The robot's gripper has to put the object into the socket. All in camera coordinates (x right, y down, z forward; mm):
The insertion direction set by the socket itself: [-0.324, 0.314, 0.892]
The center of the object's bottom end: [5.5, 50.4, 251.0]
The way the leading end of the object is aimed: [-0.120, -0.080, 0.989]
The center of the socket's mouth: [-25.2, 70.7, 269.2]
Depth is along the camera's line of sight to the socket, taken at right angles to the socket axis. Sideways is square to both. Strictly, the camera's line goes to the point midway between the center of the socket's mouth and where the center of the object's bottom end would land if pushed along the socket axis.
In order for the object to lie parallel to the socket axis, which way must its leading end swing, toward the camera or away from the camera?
toward
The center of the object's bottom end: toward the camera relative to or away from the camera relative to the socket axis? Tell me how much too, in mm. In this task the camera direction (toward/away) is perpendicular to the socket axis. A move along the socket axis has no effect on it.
away, 24.6 mm
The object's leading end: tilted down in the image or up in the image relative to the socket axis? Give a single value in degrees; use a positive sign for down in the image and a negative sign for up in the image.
-18
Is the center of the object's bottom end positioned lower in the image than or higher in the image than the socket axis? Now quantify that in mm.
higher, 4.7 mm
